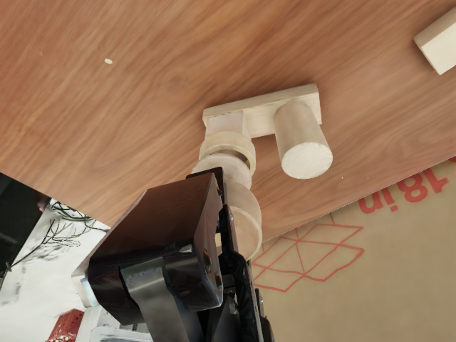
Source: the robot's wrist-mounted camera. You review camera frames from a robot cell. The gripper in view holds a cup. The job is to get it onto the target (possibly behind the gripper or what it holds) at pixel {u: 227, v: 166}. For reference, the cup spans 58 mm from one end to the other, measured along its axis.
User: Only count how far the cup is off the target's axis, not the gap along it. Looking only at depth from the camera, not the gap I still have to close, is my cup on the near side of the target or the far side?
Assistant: It's on the far side.
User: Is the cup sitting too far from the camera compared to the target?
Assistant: Yes
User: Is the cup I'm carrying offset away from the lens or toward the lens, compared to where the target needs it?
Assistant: It's offset away from the lens.
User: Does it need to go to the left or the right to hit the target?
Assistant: right
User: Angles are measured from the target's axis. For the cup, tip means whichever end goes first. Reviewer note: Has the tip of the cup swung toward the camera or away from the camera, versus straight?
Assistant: The tip has swung 13° away from the camera.
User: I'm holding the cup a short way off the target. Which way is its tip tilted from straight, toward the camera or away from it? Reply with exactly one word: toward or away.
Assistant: away
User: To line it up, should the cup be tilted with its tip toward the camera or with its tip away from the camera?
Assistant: Tilt it 13° with its tip toward the camera.
